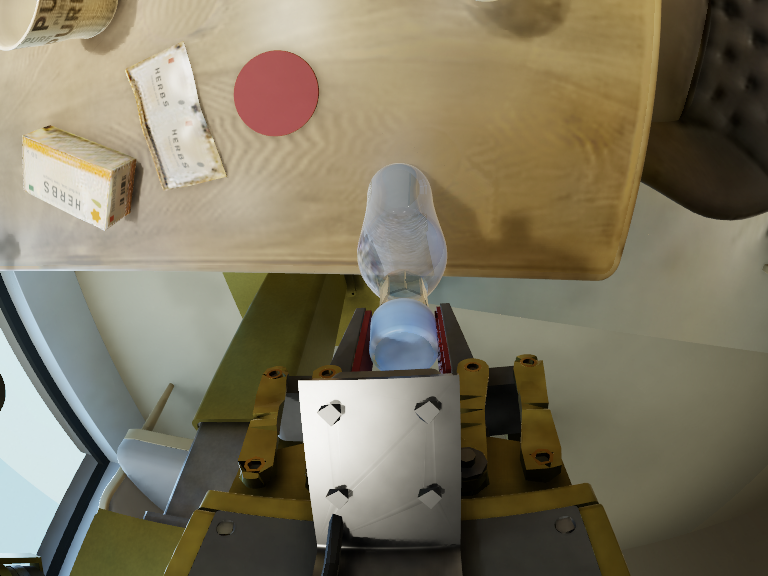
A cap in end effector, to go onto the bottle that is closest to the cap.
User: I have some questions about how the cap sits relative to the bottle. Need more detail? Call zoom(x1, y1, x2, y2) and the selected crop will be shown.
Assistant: zoom(340, 250, 480, 390)
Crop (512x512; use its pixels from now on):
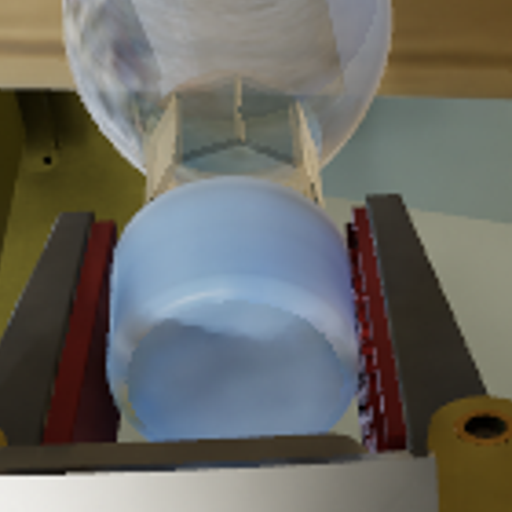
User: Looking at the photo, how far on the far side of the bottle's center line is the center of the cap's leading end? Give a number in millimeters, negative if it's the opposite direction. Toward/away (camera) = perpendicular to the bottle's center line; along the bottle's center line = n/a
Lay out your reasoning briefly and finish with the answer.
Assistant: Leading end at (231, 270), bottle at (235, 213)
Gap along the axis ≈ 20.8 mm
Pushed straight on, it lands at (230, 184)
Its miss has a component of 29.0 px to the near side
Scale that way ≈ 5.63 px/mm
Offset = 29.0 / 5.63 = 5.2 mm
So: -5.2
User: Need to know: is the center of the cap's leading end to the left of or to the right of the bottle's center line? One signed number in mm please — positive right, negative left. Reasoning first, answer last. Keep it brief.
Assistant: Leading end at (231, 270), bottle at (235, 213)
Gap along the axis ≈ 20.8 mm
Pushed straight on, it lands at (230, 184)
Its miss has a component of 4.7 px left
Scale that way ≈ 6.81 px/mm
Offset = 4.7 / 6.81 = 0.7 mm
So: -0.7
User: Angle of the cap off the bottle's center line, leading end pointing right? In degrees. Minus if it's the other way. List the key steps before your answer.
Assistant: Leading end at (231, 270)
20 mm back along its center line: (234, 370)
If it were straight, that would be at (232, 369)
The difference has a component of 1.1 px right
At about 8.17 px/mm, that's 1.1 / 8.17 = 0.1 mm
Its rear end leans asin(0.1 / 20) = 0° that way
So: 0
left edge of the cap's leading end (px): (112, 273)
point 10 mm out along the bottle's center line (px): (236, 253)
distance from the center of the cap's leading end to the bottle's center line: 5.2 mm
